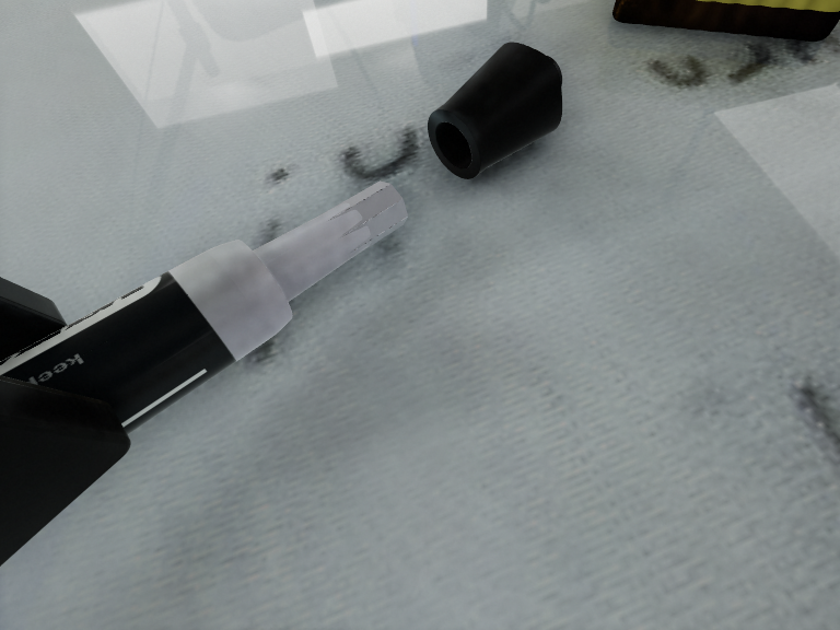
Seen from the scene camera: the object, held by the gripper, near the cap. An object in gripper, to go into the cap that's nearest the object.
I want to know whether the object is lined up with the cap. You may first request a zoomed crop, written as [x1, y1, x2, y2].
[250, 70, 540, 360]
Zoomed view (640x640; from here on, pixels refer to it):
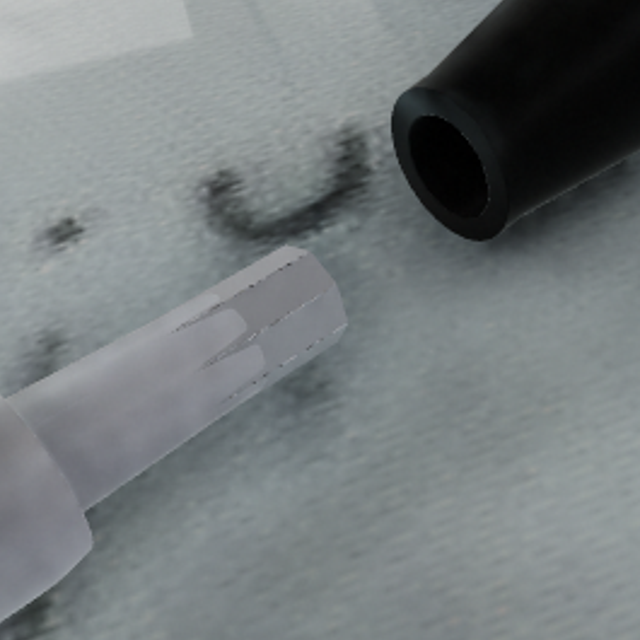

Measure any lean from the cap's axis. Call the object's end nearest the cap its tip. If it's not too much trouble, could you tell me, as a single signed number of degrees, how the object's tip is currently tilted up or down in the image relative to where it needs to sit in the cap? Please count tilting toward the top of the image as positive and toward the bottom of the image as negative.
-5.3°

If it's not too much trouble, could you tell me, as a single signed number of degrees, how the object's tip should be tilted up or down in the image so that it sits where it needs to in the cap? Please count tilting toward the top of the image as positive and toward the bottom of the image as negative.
+5.3°

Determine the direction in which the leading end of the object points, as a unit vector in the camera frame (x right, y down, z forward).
[0.72, -0.56, 0.40]

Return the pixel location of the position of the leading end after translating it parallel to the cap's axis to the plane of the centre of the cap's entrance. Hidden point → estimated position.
(469, 174)

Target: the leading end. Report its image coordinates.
(311, 294)

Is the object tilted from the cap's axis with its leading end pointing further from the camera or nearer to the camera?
Further

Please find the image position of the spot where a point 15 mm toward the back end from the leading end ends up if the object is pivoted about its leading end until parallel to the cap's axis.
(174, 399)

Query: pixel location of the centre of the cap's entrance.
(447, 168)

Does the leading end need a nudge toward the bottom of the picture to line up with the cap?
No

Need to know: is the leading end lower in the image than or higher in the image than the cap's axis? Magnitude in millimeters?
1.6 mm lower

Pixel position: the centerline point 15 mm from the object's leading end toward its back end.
(169, 381)

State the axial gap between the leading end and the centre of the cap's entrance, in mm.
19.2

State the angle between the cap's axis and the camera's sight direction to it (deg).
58.2

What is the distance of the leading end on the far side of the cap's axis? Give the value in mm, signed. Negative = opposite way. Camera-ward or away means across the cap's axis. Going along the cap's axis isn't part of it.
-2.5

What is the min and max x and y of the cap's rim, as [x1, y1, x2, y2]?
[409, 116, 487, 217]
